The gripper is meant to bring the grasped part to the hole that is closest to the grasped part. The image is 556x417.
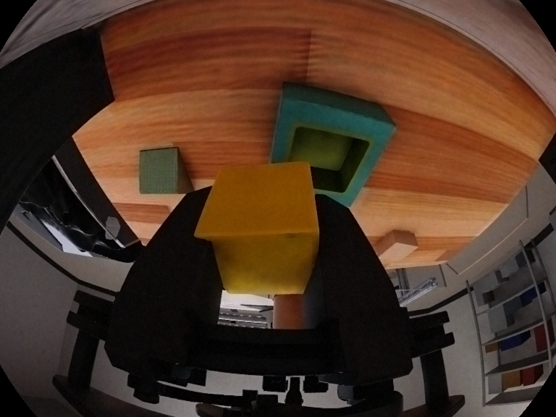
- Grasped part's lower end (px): (268, 199)
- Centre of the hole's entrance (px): (324, 163)
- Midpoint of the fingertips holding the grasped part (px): (266, 214)
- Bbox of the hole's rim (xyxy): [282, 125, 370, 193]
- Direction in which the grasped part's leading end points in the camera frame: [0.03, -0.68, 0.73]
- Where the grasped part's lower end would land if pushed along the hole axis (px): (273, 151)
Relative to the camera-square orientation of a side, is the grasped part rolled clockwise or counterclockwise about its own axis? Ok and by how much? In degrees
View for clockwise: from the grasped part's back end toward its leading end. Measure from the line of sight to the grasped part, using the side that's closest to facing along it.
12° counterclockwise
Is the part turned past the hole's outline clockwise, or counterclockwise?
counterclockwise
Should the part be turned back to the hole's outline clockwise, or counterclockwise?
clockwise
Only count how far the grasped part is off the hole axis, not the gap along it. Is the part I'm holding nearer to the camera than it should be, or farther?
It's nearer than it should be.
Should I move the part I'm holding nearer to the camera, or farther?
I should move it farther.
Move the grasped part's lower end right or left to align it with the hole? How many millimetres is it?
22.7 mm right
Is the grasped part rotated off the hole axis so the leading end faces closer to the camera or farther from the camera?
Farther
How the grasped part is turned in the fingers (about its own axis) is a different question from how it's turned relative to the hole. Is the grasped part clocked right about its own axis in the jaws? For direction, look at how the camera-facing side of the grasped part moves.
No
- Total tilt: 9°
